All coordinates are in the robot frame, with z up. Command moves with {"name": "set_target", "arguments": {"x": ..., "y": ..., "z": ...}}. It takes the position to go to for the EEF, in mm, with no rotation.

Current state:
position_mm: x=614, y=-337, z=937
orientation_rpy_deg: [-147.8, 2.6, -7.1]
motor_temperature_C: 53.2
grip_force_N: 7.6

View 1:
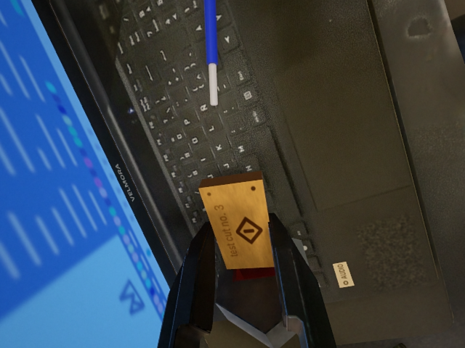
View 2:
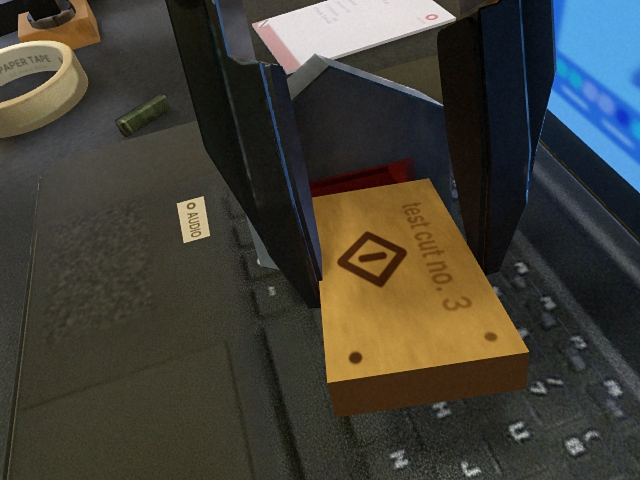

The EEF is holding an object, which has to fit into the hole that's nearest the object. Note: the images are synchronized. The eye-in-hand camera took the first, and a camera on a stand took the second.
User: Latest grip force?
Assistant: 7.6 N
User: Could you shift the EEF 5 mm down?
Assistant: {"name": "set_target", "arguments": {"x": 614, "y": -337, "z": 932}}
